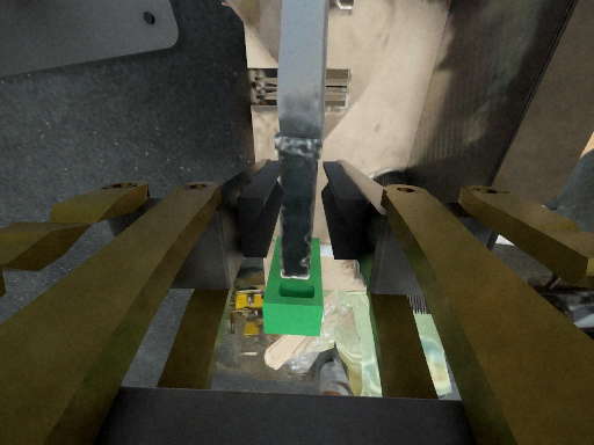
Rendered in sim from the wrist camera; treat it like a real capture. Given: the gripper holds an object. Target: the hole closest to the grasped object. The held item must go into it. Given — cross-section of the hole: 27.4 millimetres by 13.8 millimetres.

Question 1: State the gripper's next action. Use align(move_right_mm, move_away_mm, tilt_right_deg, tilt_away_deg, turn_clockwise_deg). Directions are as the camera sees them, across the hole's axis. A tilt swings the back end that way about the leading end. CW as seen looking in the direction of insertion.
align(1.8, -3.4, 1, 2, -2)
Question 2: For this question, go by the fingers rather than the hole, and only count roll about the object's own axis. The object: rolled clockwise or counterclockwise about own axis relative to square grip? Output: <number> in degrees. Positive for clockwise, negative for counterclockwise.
+3
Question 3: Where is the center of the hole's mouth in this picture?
[296, 290]
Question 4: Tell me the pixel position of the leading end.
[295, 276]
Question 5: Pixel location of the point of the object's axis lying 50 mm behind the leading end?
[296, 220]
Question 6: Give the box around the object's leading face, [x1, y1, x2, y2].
[281, 272, 308, 281]
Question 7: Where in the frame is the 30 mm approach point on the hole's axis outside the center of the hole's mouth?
[298, 260]
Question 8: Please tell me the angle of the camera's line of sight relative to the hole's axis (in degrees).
43°
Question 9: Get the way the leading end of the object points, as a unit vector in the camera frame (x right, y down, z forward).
[-0.02, 0.85, 0.53]
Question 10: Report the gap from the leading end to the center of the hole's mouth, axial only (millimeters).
10.9 mm
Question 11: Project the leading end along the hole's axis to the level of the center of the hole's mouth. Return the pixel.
[294, 286]
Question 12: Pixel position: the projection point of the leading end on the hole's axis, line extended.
[297, 279]
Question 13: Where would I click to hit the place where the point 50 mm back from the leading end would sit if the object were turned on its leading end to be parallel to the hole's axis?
[297, 219]
